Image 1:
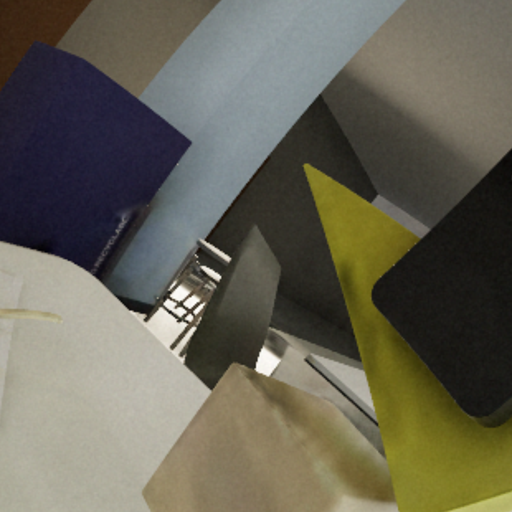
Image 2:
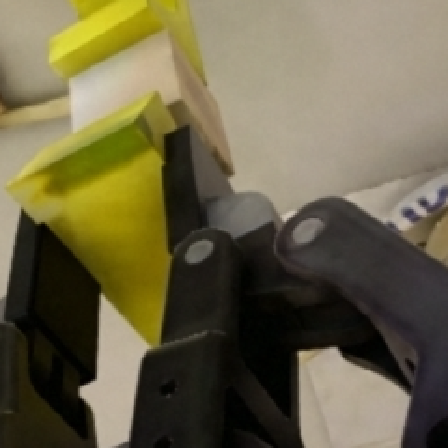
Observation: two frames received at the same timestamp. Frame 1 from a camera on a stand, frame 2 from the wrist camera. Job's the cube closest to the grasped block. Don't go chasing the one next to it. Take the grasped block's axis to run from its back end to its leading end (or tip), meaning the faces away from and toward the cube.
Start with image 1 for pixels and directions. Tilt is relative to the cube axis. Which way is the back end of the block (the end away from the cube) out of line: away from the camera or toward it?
Toward it

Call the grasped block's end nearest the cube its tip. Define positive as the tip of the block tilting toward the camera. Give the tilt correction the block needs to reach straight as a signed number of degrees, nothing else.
15.9

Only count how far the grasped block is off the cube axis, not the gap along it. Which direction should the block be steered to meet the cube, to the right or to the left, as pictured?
It should be steered to the right.

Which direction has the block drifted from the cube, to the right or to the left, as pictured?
It has drifted to the left.

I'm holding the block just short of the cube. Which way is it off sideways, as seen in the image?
Left.

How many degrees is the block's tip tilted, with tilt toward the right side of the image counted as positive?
-25.0°

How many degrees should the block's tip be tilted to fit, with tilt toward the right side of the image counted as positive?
25.0°

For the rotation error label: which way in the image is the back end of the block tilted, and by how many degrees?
Right, 25.0°

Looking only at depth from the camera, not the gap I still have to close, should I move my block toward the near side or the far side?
Toward the near side.

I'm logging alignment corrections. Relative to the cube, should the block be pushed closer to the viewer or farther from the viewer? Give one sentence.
It should be pushed closer to the viewer.

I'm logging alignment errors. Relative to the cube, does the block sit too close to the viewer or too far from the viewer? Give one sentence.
It sits too far from the viewer.
